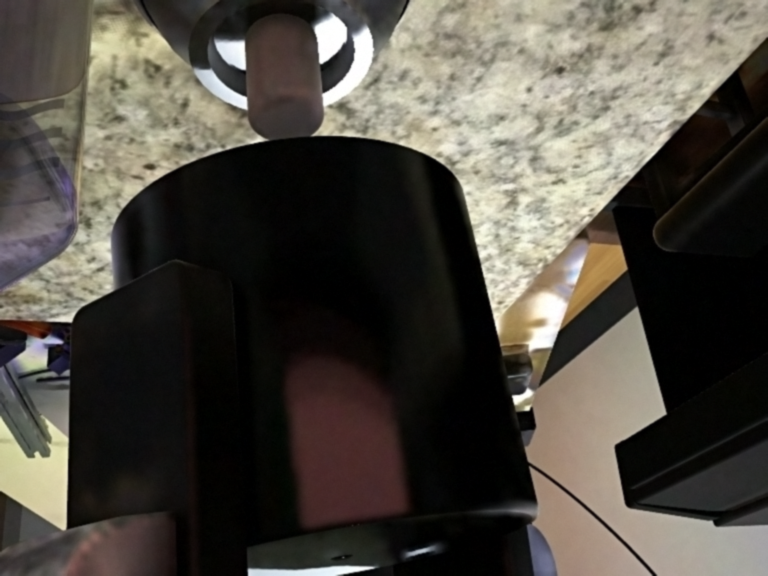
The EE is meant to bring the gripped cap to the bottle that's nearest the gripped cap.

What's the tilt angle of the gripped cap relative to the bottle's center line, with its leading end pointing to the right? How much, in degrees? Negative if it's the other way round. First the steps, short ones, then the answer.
Leading end at (293, 234)
30 mm back along its center line: (321, 431)
If it were straight, that would be at (306, 428)
The difference has a component of 15.7 px to the right
At about 7.55 px/mm, that's 15.7 / 7.55 = 2.1 mm
Its tail end leans asin(2.1 / 30) = 4° that way, so its leading end points to the left
=> -4

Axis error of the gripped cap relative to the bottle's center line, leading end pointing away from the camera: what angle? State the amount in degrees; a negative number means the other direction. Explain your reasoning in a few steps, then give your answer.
If it were straight, the gripped cap would be seen about 58° from end-on
It's seen about 63° from end-on
Its tail end leans 63 - 58 = 5° further from the camera, so its leading end points nearer to the camera
=> -5

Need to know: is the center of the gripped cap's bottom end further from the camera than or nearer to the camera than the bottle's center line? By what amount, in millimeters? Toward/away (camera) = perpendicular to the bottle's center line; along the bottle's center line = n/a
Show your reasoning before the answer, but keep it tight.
Leading end at (293, 234), bottle at (286, 122)
Gap along the axis ≈ 19.3 mm
Pushed straight on, it lands at (286, 130)
Its miss has a component of 7.2 px further from the camera
Scale that way ≈ 4.04 px/mm
Offset = 7.2 / 4.04 = 1.8 mm
=> 1.8 mm further
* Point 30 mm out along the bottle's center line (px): (297, 292)
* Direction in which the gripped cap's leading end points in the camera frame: [-0.17, -0.91, 0.39]
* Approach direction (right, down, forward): [-0.10, -0.88, 0.46]
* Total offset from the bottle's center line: 1.8 mm
